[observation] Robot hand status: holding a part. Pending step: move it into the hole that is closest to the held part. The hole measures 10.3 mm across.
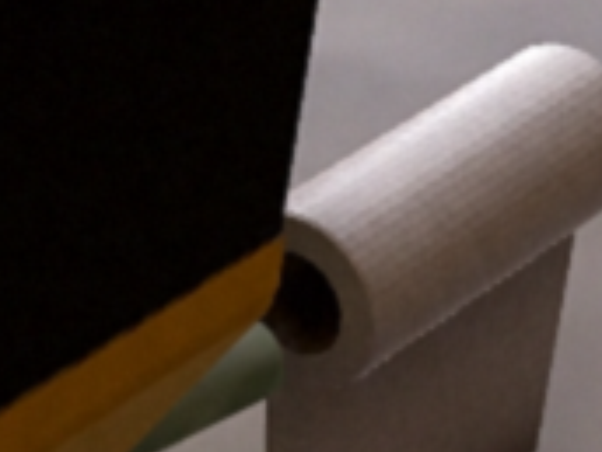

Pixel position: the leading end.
(249, 358)
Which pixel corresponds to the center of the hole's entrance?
(295, 303)
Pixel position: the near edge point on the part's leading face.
(277, 340)
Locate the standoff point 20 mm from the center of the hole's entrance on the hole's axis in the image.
(156, 393)
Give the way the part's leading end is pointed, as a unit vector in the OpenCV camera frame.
[0.69, -0.36, 0.62]
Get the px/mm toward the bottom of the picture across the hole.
10.9
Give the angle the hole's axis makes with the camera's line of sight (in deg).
46
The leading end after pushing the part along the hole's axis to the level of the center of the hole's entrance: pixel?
(303, 323)
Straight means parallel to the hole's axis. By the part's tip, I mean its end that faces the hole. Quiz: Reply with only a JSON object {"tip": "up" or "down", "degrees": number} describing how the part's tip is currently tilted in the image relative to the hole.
{"tip": "down", "degrees": 5}
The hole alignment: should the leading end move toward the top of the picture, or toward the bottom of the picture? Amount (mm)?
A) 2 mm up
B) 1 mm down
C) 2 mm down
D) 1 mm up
A
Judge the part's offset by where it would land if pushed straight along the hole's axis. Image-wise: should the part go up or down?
Up
